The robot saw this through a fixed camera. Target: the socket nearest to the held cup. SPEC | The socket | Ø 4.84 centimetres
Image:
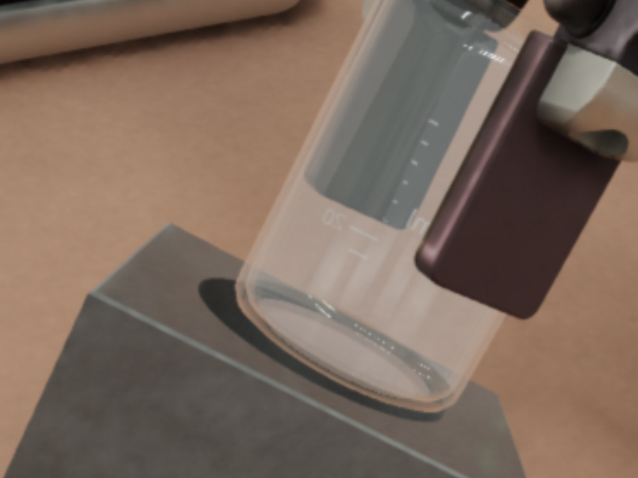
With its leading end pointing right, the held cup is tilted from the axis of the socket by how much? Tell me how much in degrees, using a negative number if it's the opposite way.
0
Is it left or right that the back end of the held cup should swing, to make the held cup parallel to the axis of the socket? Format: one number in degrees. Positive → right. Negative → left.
0
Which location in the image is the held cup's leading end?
(340, 356)
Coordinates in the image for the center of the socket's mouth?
(326, 347)
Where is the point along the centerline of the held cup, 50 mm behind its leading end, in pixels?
(479, 97)
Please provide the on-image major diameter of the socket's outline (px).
279 px
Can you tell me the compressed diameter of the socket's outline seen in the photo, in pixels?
66 px
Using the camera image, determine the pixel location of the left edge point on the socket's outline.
(201, 280)
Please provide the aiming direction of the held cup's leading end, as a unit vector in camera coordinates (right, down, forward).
[-0.50, 0.83, 0.25]
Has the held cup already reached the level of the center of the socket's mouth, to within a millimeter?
yes
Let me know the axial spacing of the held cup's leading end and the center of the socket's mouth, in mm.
0 mm
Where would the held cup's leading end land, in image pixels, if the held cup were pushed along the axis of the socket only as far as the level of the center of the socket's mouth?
(339, 357)
